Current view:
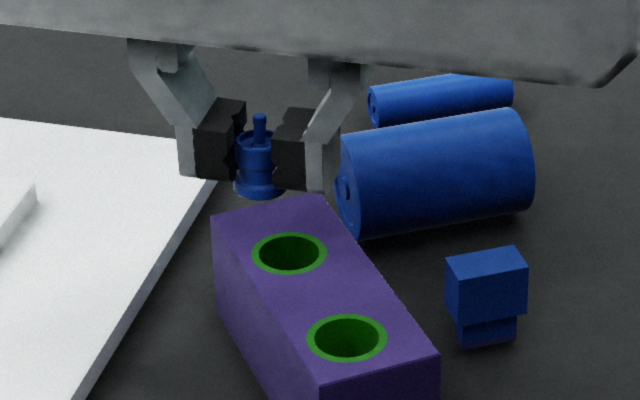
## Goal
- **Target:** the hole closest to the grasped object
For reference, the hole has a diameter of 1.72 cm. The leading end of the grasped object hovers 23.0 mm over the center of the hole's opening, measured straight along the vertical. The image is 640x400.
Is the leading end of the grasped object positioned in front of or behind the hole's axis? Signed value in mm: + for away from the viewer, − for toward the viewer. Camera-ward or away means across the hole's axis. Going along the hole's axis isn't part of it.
-1.9
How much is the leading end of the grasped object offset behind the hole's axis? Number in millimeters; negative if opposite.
-1.9
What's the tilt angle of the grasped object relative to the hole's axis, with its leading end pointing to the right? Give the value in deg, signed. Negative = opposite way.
-2
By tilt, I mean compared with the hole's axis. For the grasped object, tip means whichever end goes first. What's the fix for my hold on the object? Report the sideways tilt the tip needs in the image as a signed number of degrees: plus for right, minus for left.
2°
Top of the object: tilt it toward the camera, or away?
Toward
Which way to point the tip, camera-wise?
Away from the camera.
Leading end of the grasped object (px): (260,189)
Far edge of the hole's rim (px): (288,236)
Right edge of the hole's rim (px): (319,251)
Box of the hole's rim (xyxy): [258, 236, 319, 270]
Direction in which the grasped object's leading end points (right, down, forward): [0.00, 0.89, 0.46]
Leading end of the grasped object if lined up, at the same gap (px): (286,184)
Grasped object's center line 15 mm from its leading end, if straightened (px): (258,142)
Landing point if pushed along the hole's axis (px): (263,258)
